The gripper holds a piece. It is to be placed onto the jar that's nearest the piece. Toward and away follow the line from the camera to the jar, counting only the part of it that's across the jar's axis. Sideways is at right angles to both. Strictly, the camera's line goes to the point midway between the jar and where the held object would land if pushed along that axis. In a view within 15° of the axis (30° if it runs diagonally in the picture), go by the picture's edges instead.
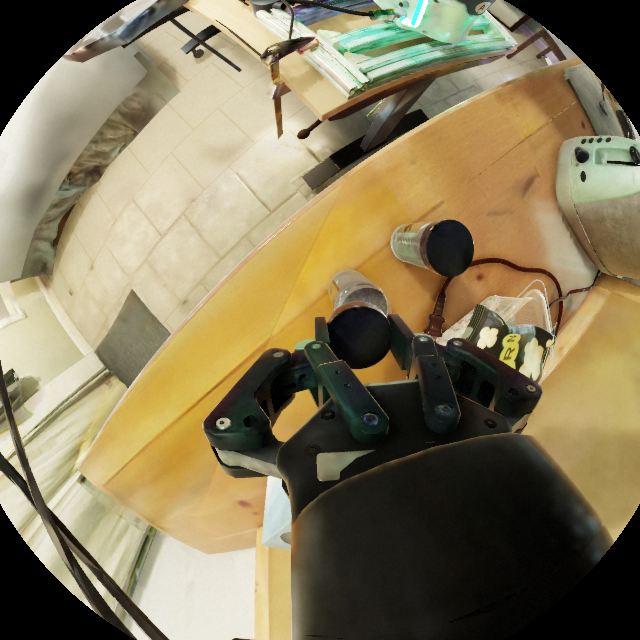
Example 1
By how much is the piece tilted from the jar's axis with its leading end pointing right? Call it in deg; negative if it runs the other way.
+4

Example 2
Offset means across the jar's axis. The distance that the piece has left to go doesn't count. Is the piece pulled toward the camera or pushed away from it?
pushed

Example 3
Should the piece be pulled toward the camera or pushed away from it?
pulled

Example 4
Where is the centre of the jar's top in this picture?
[364, 310]

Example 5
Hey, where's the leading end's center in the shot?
[357, 332]

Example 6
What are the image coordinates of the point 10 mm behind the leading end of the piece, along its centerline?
[359, 338]

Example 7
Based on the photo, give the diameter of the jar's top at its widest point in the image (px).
48 px

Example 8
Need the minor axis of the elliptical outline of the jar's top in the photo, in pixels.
45 px

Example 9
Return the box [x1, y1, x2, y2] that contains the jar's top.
[340, 287, 386, 332]

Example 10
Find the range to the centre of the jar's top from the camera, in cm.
19.4 cm

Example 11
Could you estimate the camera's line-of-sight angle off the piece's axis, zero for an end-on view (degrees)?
24°

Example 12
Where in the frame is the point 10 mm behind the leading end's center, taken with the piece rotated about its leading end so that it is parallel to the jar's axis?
[360, 337]

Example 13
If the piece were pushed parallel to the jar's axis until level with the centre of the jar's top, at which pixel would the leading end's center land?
[351, 321]
